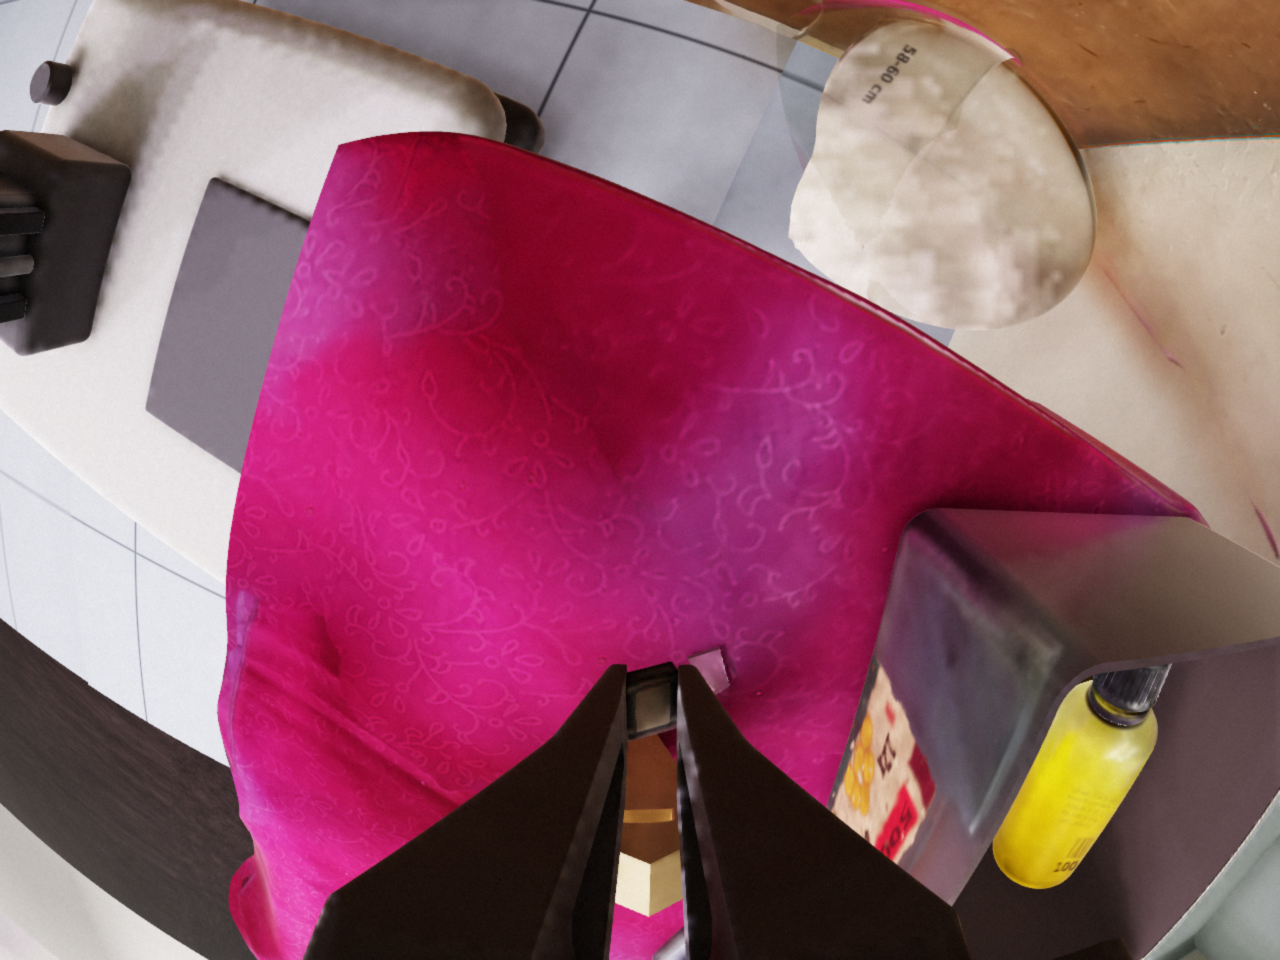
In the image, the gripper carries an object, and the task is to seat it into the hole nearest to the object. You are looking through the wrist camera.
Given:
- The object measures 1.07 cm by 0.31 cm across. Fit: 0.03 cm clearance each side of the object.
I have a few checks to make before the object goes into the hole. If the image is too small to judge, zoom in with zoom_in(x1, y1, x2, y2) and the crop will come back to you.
zoom_in(520, 610, 770, 860)
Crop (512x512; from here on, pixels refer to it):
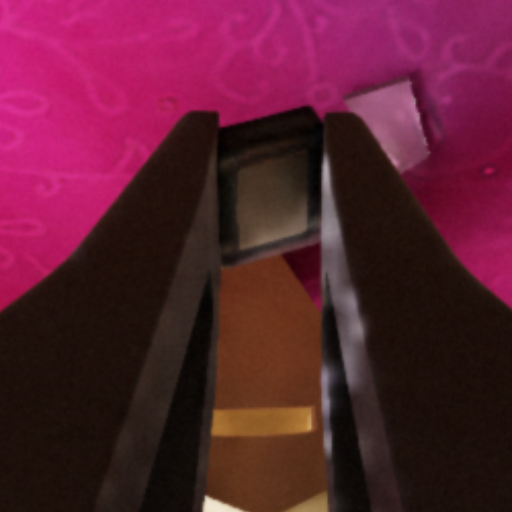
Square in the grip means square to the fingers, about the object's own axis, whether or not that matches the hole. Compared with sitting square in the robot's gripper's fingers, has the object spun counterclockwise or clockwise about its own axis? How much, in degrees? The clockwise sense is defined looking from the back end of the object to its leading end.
counterclockwise, 23°
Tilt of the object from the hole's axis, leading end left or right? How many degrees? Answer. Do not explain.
right, 1°
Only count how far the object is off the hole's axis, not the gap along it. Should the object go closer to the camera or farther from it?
Farther
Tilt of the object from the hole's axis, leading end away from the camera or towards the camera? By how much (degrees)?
away, 4°
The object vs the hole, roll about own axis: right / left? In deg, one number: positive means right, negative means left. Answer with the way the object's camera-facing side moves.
18
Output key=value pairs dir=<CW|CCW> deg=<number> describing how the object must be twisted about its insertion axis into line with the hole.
dir=CW deg=18
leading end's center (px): [266, 248]
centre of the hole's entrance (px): [259, 421]
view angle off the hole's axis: 40°
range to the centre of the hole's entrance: 14.8 cm
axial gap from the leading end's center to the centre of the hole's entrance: 28.6 mm
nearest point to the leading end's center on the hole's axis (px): [262, 236]
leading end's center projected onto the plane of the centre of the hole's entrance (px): [263, 434]
